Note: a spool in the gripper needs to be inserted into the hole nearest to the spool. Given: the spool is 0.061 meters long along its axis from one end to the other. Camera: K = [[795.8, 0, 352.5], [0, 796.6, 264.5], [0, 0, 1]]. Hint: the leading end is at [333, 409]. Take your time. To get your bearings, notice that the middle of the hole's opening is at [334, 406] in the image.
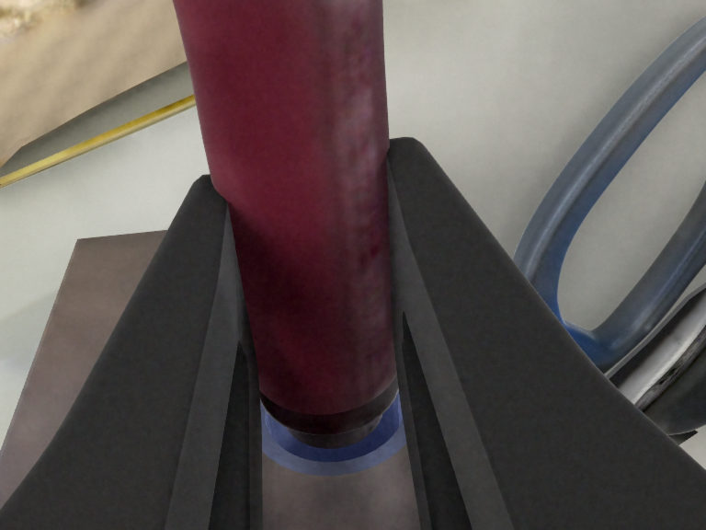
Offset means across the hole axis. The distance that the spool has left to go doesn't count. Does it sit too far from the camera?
No.
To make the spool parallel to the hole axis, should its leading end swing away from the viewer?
No
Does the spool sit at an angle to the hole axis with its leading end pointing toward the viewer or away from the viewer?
Away
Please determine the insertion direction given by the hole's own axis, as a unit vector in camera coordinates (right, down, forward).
[0.07, 0.81, 0.59]
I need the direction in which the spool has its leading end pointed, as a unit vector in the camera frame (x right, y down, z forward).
[0.07, 0.77, 0.63]
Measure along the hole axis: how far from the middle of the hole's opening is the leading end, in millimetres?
5 mm
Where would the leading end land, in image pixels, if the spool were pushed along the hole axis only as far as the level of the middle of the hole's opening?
[336, 440]
